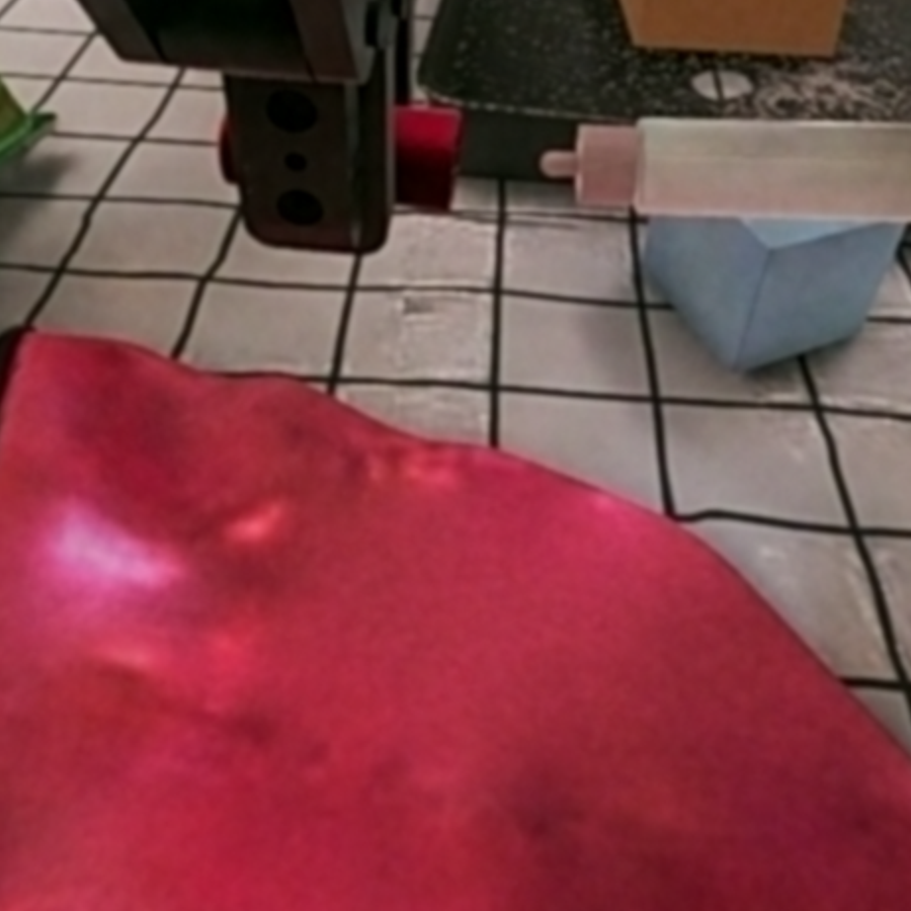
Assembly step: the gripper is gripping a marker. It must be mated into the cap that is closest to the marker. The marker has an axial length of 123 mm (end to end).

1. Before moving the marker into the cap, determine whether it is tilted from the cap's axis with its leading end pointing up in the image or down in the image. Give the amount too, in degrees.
down, 4 degrees
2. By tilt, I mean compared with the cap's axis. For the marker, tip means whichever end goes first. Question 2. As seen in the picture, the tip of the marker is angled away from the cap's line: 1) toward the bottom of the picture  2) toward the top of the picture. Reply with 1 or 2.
1
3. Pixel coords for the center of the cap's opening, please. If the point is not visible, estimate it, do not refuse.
(456, 161)
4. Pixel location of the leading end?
(540, 163)
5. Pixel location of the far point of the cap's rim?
(458, 161)
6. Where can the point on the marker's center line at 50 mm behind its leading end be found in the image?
(862, 171)
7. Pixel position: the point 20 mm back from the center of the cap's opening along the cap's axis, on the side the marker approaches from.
(582, 173)
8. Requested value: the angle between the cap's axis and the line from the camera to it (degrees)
88 degrees
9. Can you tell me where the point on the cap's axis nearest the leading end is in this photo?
(540, 169)
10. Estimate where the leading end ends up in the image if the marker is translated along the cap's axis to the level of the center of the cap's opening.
(457, 155)
